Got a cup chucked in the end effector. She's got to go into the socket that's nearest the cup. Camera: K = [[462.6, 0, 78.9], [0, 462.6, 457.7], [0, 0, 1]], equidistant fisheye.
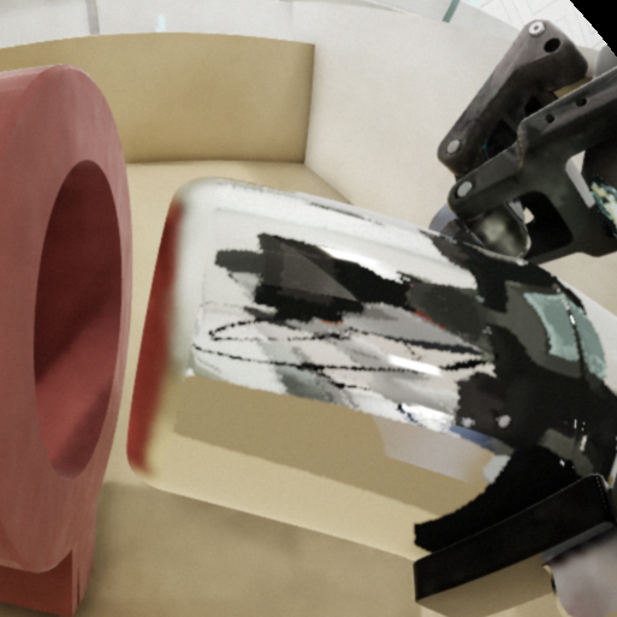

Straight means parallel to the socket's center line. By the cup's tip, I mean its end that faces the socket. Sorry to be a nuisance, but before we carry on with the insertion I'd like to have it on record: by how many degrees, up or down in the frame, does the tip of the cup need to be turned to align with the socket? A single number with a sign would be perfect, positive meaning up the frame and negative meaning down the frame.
-6°
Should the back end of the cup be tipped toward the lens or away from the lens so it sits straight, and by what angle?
Toward the lens, 3°
